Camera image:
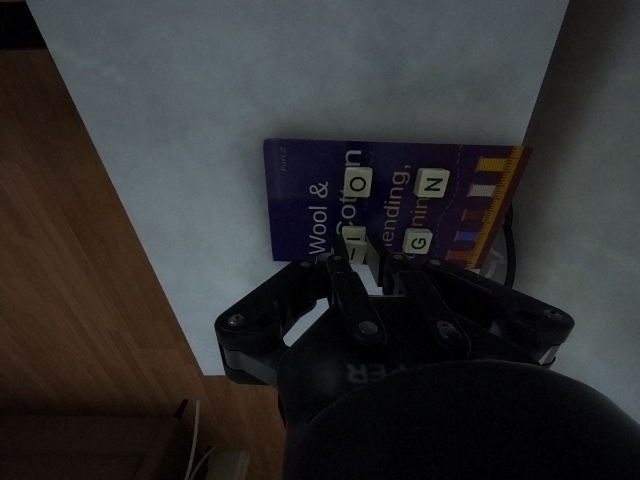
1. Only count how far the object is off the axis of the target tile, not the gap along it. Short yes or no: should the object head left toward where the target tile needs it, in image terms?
No
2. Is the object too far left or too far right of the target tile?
left
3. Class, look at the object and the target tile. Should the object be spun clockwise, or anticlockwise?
anticlockwise
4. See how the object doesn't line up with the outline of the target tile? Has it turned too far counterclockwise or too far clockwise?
clockwise
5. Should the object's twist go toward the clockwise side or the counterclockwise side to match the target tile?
counterclockwise
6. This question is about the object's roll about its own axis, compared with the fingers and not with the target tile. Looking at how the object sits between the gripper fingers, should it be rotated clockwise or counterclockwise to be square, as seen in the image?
Counterclockwise
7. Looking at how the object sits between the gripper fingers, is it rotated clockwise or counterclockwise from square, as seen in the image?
Clockwise
